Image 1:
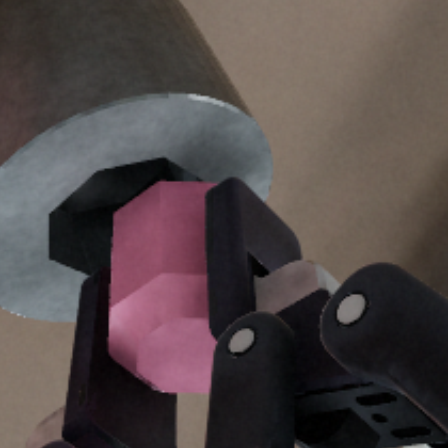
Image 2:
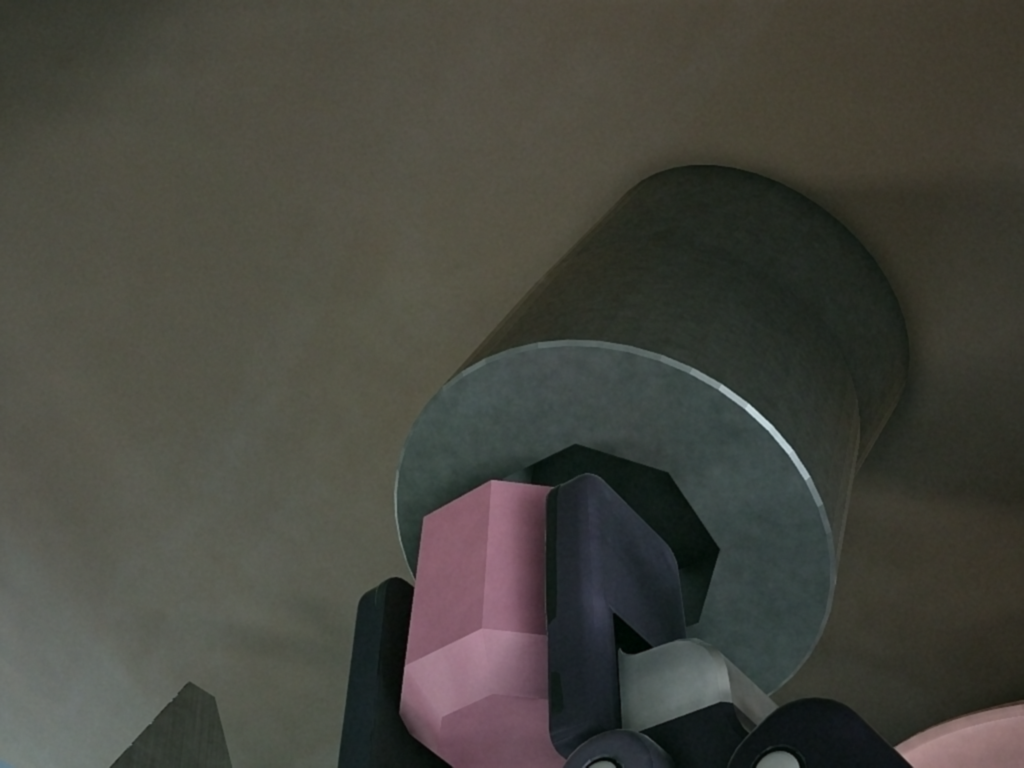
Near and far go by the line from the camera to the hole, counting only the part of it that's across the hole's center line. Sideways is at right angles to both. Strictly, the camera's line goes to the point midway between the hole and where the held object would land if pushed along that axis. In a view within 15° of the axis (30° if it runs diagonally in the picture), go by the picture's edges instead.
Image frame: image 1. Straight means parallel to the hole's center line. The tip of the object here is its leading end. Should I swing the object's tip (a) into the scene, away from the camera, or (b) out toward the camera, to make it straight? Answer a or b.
b
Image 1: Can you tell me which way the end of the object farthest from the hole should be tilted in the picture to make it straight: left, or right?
Right
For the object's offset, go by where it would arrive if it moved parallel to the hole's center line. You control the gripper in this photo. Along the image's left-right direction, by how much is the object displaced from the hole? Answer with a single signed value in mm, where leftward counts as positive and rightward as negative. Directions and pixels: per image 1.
-8.9 mm
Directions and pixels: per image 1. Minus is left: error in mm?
8.9 mm
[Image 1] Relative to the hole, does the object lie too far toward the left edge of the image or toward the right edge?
It lies too far toward the right edge.
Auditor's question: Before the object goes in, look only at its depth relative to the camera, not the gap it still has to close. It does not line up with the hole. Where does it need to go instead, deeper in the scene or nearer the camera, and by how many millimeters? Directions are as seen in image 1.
Nearer the camera, 3.3 mm
